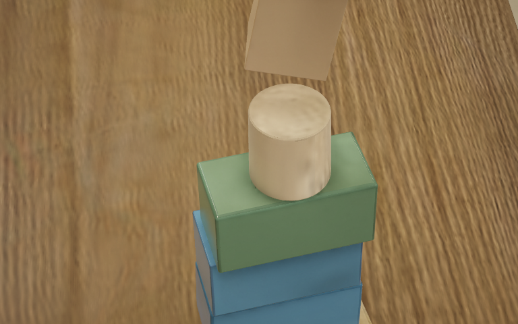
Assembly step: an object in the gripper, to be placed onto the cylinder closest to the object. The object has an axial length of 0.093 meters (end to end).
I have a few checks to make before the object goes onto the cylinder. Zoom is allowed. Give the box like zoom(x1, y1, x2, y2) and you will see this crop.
zoom(160, 0, 390, 230)
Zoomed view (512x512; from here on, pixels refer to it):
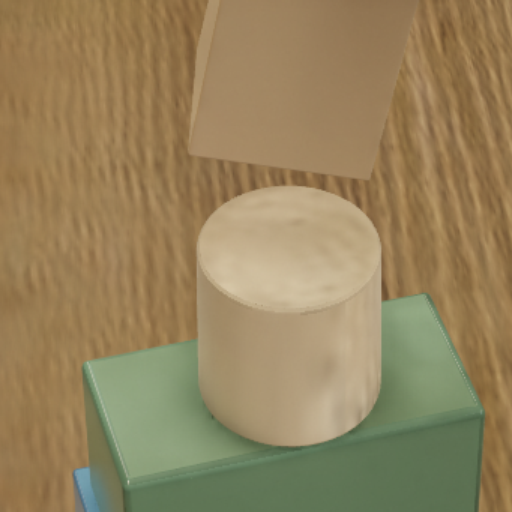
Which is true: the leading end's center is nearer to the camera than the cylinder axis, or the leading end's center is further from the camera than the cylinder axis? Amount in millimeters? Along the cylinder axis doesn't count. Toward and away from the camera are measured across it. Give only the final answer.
Nearer, 1.8 mm
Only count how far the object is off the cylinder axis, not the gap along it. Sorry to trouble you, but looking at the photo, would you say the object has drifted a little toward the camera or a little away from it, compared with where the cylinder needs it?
toward
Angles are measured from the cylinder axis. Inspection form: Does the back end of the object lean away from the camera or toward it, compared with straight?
The back end leans 8.3° toward the camera.
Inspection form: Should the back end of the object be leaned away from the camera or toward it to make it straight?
The back end should be leaned 8.3° away from the camera.
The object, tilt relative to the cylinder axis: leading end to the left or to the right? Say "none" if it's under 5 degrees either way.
Left
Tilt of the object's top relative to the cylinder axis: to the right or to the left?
Right
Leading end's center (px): (281, 122)
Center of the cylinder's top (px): (288, 244)
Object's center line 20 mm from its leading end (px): (304, 33)
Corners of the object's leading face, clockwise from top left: (193, 63), (371, 88), (369, 182), (187, 157)
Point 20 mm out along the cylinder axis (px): (288, 148)
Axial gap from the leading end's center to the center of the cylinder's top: 26.8 mm
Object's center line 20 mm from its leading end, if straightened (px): (280, 18)
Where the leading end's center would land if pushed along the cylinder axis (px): (281, 252)
